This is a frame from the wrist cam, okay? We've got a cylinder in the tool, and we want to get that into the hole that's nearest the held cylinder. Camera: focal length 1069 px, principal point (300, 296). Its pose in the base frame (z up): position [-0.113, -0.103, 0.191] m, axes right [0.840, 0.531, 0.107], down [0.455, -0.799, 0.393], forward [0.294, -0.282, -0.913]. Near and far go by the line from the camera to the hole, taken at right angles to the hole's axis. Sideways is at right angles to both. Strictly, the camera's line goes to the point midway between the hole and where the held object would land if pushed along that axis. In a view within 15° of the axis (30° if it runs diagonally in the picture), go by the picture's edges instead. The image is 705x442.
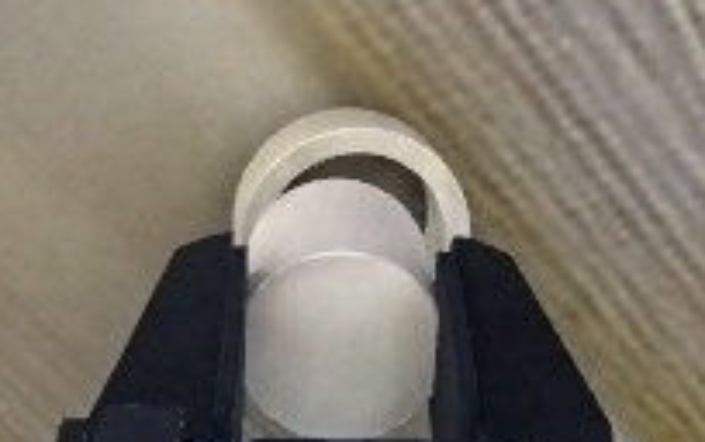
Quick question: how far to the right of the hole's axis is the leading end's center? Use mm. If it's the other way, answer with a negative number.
-4
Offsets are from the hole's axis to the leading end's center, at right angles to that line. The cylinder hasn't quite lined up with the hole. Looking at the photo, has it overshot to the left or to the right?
It has overshot to the left.
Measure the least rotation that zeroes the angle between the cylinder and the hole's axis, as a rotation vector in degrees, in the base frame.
[-4, 5, 0]
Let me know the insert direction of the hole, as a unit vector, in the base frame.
[0.00, 0.00, -1.00]
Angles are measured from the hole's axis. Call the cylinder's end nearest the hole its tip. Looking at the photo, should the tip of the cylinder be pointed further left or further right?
It should be pointed further left.
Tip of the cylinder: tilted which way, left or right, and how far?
7° to the right
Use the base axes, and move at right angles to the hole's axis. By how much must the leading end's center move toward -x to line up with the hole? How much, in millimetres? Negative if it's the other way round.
-6
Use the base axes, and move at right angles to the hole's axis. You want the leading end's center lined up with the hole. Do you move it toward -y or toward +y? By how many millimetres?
+y, 1 mm
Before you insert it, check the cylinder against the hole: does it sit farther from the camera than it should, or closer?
Closer
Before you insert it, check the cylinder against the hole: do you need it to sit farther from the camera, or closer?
Farther
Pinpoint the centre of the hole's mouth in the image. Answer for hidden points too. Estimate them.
(355, 243)
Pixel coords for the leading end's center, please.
(335, 264)
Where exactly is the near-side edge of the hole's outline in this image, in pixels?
(322, 160)
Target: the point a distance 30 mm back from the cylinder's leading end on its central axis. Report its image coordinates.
(339, 348)
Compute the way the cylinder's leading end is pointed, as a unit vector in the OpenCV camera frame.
[0.01, -0.41, 0.91]
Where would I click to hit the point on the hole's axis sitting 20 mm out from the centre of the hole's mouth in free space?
(374, 286)
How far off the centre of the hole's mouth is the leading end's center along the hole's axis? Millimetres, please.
16 mm
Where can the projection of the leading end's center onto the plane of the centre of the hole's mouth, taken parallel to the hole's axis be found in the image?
(322, 230)
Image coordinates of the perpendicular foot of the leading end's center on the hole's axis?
(370, 278)
